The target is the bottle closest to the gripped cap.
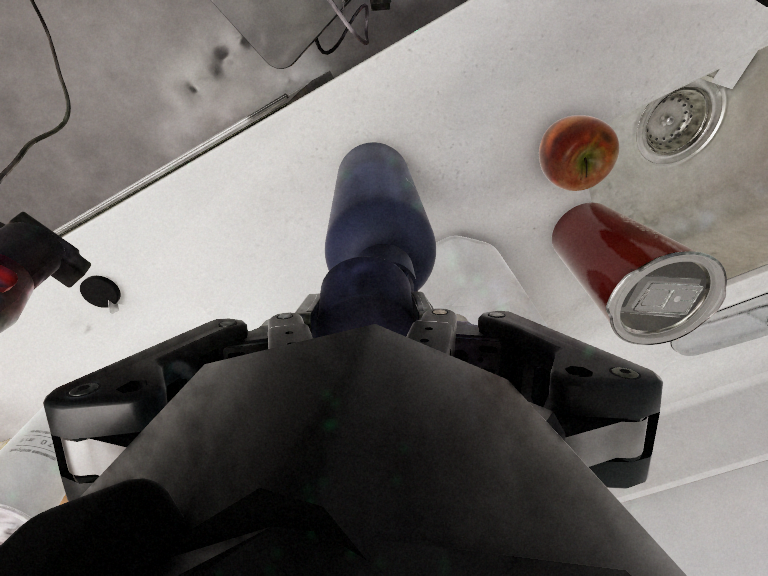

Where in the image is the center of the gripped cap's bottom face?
(366, 292)
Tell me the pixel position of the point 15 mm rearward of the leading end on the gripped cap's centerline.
(366, 313)
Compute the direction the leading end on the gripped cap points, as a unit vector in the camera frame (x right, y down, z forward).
[-0.03, -0.64, 0.77]
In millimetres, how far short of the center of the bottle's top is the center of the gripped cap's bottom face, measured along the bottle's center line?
24.7 mm
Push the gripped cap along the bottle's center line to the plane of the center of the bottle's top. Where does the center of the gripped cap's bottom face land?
(365, 267)
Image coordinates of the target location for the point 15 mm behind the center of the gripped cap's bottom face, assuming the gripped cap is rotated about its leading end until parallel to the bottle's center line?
(366, 310)
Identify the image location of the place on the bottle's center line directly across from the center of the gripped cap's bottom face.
(387, 317)
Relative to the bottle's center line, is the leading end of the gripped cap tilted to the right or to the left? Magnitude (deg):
Right, 1.3°
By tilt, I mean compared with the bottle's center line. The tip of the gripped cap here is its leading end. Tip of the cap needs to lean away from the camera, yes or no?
Yes
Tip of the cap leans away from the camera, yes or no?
No
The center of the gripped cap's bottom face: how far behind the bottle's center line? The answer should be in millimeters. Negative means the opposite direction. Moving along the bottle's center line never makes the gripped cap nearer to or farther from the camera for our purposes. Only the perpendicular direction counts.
-15.3
